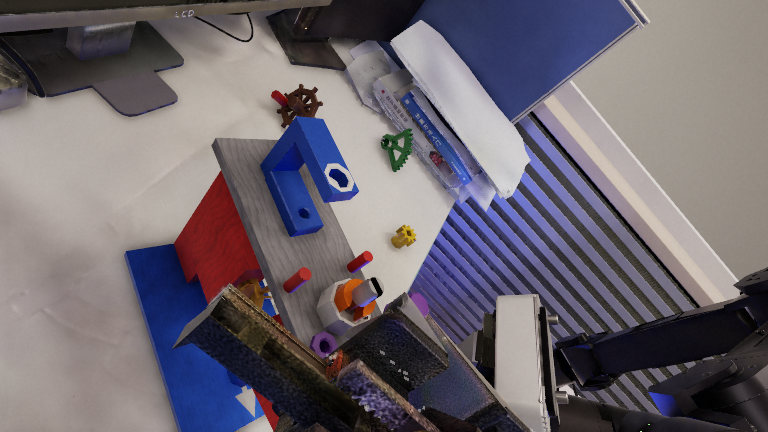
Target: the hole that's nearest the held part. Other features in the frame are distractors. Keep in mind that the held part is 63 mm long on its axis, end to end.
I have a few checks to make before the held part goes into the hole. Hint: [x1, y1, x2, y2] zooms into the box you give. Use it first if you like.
[290, 280, 390, 380]
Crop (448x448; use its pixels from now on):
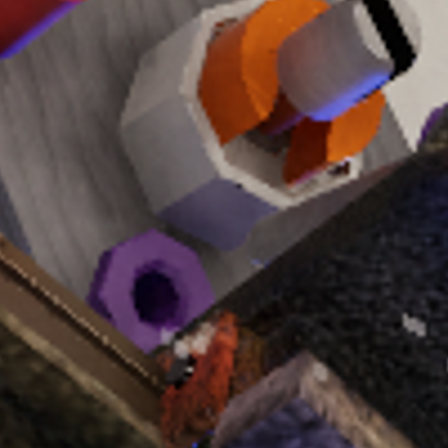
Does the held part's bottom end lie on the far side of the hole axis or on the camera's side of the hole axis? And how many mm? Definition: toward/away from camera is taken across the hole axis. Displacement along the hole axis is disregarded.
2.3 mm to the far side
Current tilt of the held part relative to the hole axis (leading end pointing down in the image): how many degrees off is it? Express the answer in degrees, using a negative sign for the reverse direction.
-4
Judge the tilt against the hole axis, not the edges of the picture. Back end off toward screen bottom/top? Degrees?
Toward screen bottom, 4°
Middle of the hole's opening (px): (159, 295)
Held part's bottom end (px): (255, 249)
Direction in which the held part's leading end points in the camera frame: [-0.66, 0.43, 0.62]
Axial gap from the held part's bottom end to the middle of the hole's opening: 21.1 mm
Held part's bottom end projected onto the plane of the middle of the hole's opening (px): (173, 293)
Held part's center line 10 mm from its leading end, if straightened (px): (297, 226)
